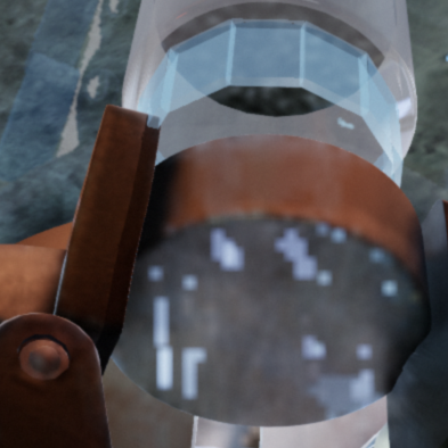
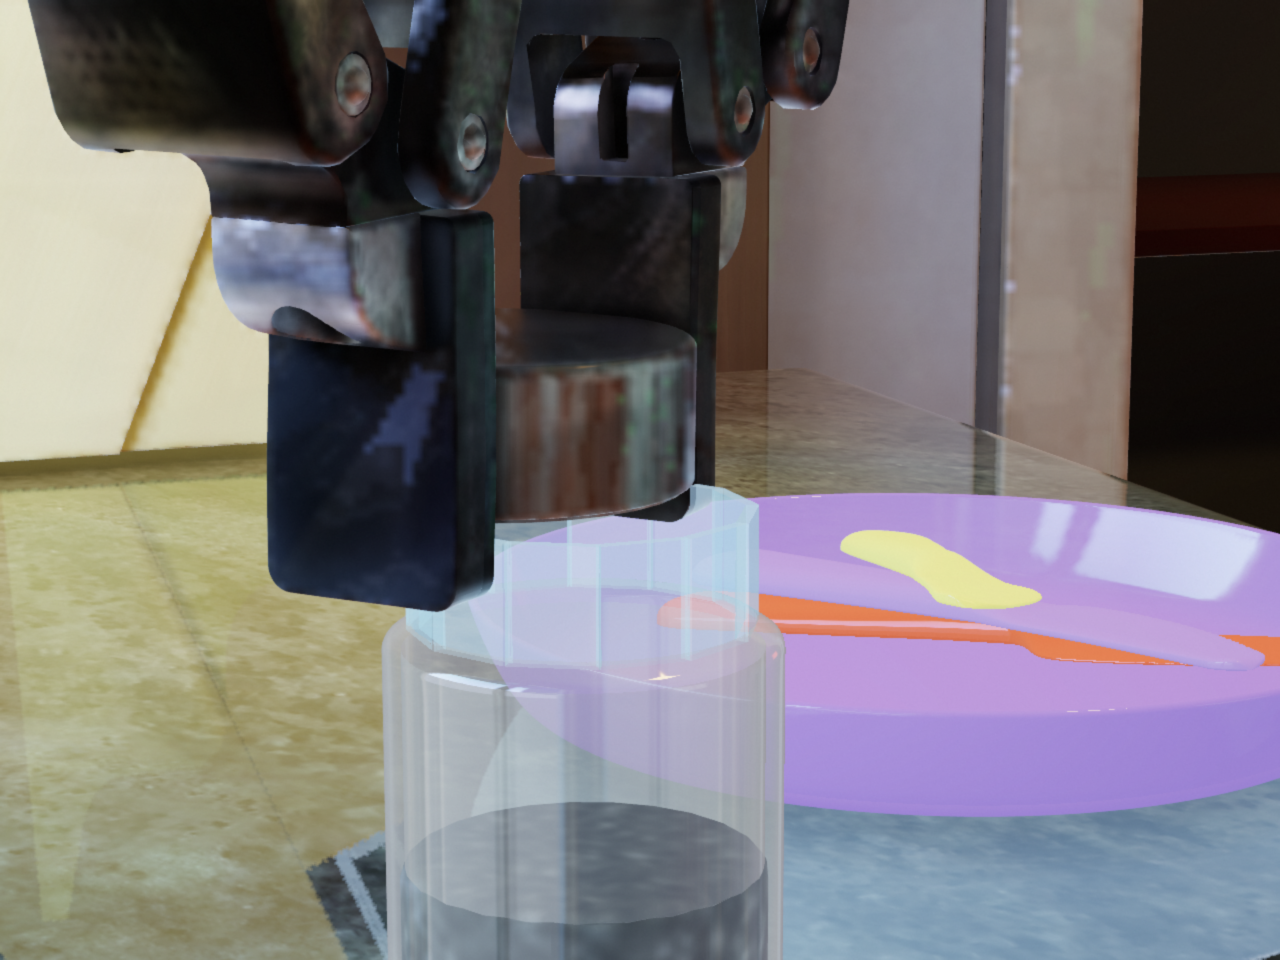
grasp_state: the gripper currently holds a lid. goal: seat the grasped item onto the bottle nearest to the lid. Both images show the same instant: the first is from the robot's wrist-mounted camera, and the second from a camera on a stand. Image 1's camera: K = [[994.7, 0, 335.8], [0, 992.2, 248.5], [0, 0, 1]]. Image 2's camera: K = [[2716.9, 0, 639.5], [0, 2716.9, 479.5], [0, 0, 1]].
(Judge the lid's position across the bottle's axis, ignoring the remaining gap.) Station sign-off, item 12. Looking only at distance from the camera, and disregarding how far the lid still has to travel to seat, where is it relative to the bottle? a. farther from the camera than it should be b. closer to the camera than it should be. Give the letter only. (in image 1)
a
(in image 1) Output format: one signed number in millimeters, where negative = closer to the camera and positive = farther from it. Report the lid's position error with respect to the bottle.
9.8
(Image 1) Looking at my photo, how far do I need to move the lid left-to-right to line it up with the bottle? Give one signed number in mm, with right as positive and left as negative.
-0.8 mm
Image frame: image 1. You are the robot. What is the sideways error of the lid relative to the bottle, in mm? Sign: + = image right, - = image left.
+0.8 mm
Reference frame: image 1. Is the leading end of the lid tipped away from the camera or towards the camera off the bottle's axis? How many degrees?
1° away
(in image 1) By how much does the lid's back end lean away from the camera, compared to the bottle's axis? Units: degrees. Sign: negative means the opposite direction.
-1
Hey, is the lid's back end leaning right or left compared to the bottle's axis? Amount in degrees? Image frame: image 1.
0°
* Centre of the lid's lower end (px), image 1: (269, 250)
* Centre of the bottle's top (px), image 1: (266, 185)
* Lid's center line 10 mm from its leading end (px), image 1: (267, 304)
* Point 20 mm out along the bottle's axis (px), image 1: (261, 298)
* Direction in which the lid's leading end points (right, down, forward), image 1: [-0.02, -0.72, 0.70]
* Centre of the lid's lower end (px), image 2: (489, 481)
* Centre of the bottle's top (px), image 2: (582, 508)
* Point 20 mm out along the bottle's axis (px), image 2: (581, 318)
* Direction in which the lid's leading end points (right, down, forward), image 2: [-0.01, 0.98, 0.20]
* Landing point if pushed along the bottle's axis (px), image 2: (489, 506)
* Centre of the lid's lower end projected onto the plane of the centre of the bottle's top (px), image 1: (270, 236)
